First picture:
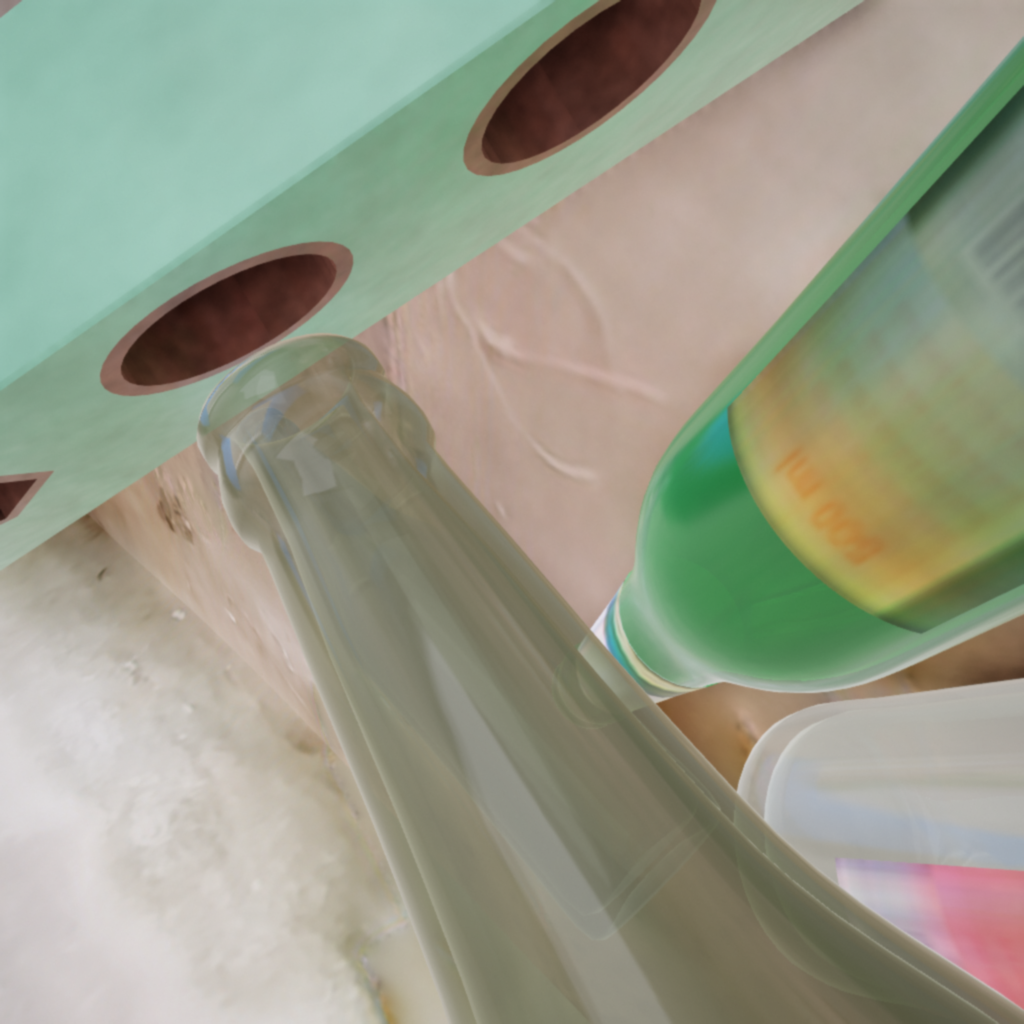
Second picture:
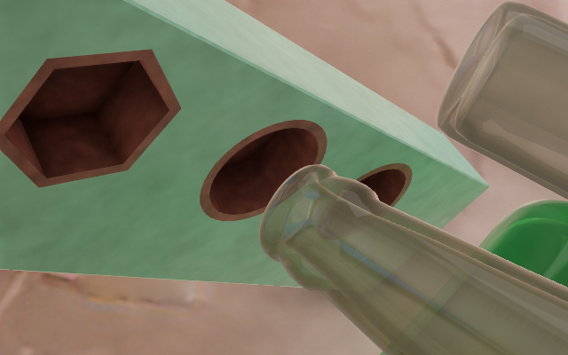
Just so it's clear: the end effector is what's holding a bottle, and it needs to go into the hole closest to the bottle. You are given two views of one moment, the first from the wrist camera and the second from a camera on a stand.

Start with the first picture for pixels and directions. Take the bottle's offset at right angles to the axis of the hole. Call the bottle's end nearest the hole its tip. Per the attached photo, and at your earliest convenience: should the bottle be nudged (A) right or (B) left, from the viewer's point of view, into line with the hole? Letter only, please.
B
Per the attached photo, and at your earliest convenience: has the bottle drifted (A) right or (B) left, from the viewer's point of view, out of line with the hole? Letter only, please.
A
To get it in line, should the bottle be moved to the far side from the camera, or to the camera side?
To the far side from the camera, 1 mm.
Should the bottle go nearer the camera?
No
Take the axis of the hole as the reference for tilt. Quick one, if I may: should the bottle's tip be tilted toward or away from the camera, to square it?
Toward
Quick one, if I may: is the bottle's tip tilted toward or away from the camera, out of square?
Away
